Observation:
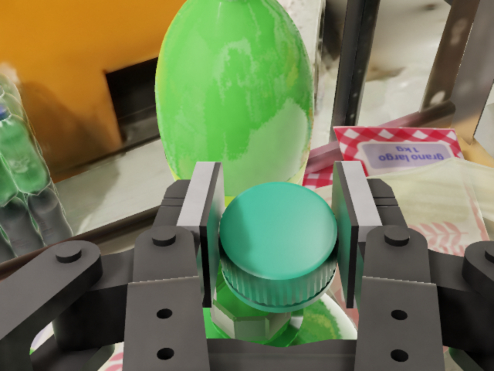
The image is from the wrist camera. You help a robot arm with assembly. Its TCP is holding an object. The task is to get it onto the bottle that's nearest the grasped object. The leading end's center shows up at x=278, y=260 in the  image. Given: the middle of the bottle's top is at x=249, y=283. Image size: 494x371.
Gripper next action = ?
Tilt the object's rear end 2.7° away from the camera, pivoting on its leading end. Move the object 8.3 mm left and 2.0 mm away from the camera. Then slide it straight on.
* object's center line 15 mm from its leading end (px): x=278, y=229
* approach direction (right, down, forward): [0.03, 0.65, 0.76]
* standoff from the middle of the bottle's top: 15.3 mm
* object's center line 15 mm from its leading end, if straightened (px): x=279, y=227
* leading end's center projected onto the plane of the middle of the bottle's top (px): x=277, y=289
